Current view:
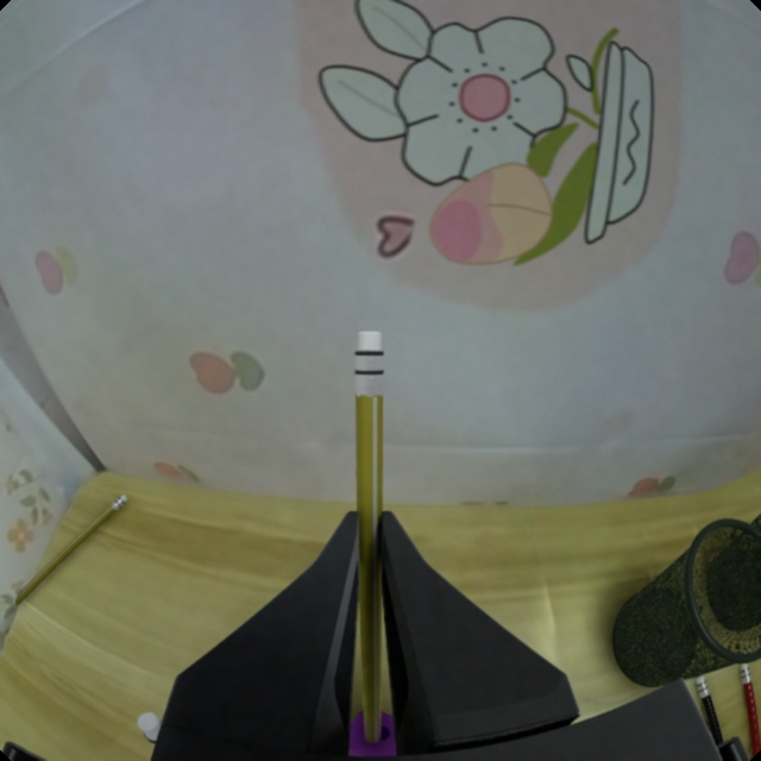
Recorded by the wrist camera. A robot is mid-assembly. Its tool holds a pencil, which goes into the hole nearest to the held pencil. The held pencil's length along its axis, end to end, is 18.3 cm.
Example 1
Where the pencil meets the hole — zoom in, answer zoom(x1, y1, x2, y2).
zoom(300, 641, 420, 761)
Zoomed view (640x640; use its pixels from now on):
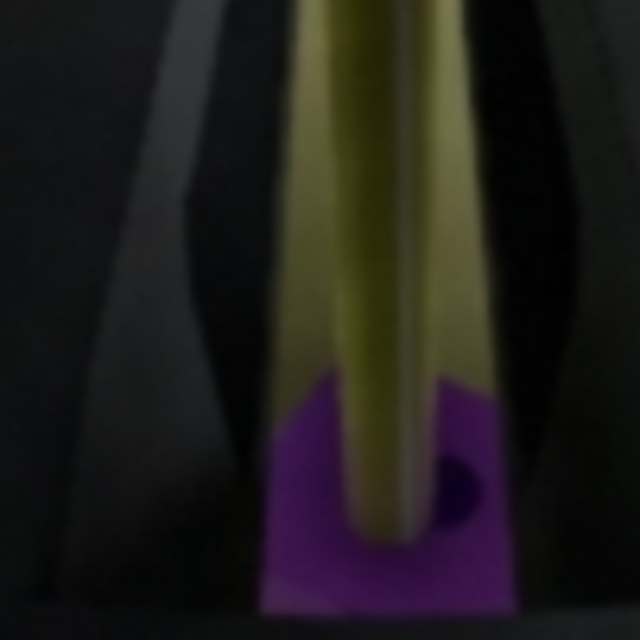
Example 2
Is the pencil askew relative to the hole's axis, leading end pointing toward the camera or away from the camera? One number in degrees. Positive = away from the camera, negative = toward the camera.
-4.9
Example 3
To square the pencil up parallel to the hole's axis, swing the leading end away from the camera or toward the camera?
away
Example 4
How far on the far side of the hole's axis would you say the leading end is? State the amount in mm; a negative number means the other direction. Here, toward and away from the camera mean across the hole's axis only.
-3
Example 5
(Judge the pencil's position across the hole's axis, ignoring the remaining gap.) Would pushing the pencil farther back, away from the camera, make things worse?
No
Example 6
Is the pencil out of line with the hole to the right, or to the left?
left
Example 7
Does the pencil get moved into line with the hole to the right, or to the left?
right
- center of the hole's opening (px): (435, 492)
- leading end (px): (390, 516)
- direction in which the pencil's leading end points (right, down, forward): [0.00, 1.00, 0.08]
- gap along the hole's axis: 0 mm
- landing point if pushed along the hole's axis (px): (390, 517)
